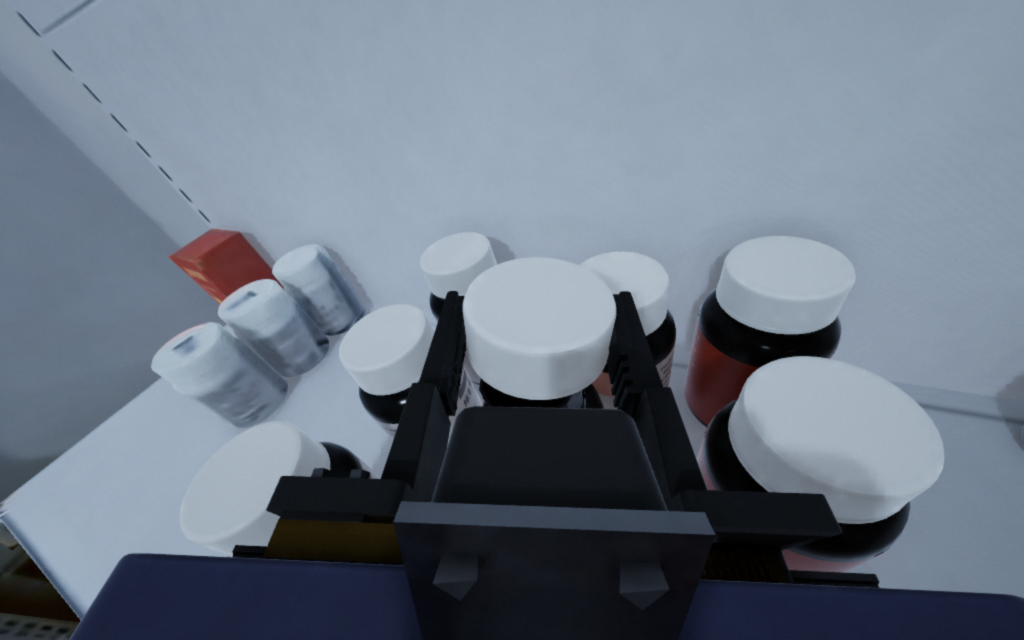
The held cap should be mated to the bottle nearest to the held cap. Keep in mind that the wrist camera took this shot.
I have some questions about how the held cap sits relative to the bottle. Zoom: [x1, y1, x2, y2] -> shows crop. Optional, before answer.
[410, 260, 700, 550]
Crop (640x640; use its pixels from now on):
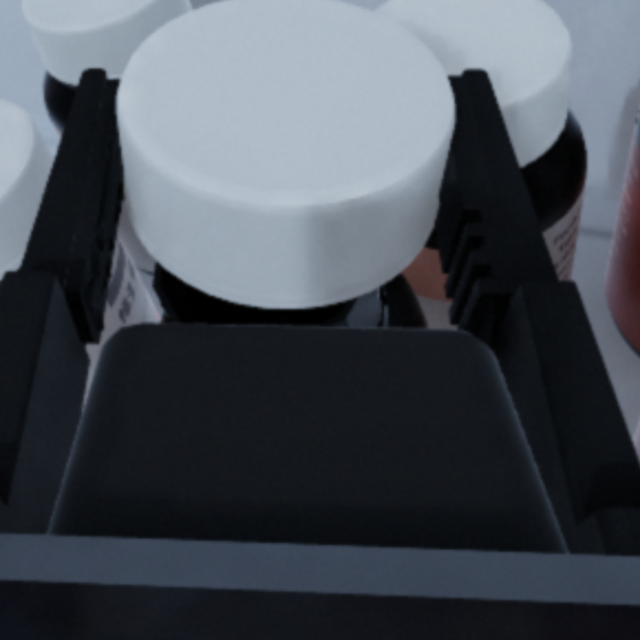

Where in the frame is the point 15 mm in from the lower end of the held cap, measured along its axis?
[283, 105]

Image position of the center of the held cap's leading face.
[280, 178]

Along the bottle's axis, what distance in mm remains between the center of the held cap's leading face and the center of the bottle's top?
26 mm

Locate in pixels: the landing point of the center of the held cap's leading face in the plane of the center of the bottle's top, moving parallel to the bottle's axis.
[304, 277]

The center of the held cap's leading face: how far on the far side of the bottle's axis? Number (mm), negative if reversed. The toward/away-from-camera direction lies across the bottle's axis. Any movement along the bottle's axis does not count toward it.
-8

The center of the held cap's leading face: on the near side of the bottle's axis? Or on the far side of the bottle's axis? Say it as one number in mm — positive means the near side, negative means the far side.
8

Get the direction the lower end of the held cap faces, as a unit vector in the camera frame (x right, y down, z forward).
[0.02, 0.74, 0.67]

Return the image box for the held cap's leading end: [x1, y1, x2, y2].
[125, 81, 437, 309]

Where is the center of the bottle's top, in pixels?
[261, 254]

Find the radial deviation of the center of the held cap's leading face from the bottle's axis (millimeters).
10 mm
